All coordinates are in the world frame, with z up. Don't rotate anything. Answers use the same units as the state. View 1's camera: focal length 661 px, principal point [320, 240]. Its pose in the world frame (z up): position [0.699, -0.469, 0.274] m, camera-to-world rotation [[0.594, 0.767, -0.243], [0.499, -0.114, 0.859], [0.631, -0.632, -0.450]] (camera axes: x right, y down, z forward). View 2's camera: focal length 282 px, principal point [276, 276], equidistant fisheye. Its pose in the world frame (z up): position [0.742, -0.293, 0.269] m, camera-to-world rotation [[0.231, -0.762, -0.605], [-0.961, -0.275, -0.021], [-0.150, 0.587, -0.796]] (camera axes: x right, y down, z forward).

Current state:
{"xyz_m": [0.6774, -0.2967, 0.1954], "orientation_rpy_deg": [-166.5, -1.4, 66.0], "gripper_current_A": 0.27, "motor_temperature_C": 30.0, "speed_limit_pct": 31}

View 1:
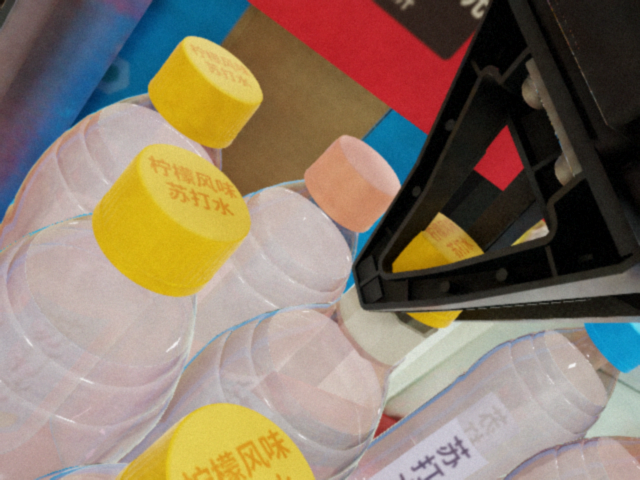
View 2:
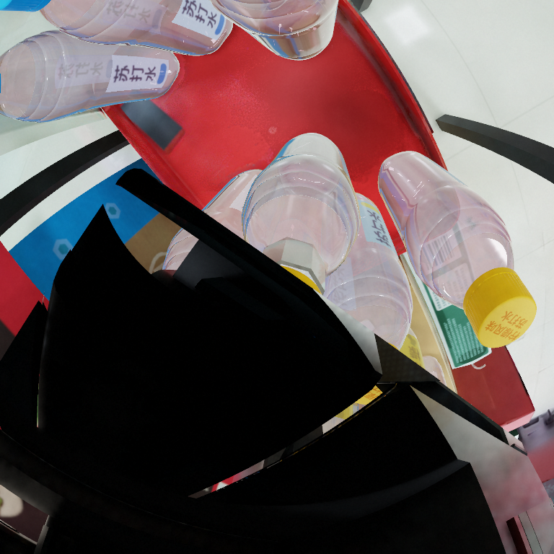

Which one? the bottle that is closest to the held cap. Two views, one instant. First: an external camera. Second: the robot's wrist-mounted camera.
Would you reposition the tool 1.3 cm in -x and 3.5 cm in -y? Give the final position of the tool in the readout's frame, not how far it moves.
[0.6644, -0.3317, 0.1954]

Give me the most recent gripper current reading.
0.27 A

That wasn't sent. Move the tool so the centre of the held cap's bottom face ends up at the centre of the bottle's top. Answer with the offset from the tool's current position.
[0.0026, -0.0023, -0.0023]
